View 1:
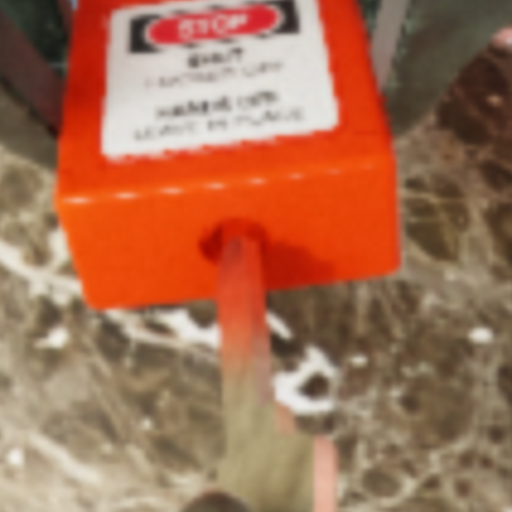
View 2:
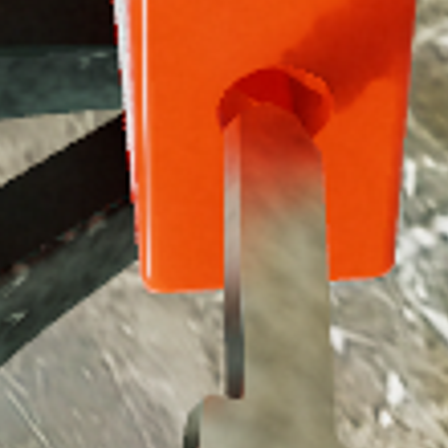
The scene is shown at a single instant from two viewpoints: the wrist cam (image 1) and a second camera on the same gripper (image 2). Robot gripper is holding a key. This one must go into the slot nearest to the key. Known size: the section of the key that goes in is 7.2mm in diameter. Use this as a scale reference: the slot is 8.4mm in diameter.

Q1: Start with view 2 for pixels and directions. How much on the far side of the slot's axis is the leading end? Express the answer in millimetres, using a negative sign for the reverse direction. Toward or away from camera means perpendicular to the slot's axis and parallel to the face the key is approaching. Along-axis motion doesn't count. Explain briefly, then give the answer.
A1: View 2: leading end at (273, 115), slot at (274, 109)
View 1: leading end at (235, 246), slot at (234, 243)
Let g be the gap along the axis, d the offset away from view 2's camera, and s the offset to the right in view 2
s ≈ -0.2 mm
In view 2 it looks 0.4 mm out along the axis: 0.68 g + 0.73 d = 0.4
In view 1 it looks 0.1 mm across the axis (right is positive): -0.98 d + 0.22 s = 0.1
Solving: g = 0.7 mm, d = -0.1 mm
Answer: -0.1
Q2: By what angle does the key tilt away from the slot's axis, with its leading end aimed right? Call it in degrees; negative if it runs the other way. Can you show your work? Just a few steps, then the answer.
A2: Leading end at (273, 115)
30 mm back along its center line: (280, 443)
If it were straight, that would be at (330, 446)
The difference has a component of 47.9 px left
At about 16.34 px/mm, that's 47.9 / 16.34 = 2.9 mm
Its rear end leans asin(2.9 / 30) = 6° that way, so its leading end points right
Answer: +6
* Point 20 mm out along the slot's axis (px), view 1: (244, 378)
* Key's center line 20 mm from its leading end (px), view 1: (246, 369)
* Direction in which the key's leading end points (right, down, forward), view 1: [-0.06, -0.45, 0.89]
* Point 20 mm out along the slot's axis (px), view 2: (310, 317)
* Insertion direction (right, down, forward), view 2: [-0.11, -0.69, 0.72]
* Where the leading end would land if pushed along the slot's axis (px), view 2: (271, 109)
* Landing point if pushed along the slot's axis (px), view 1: (234, 241)
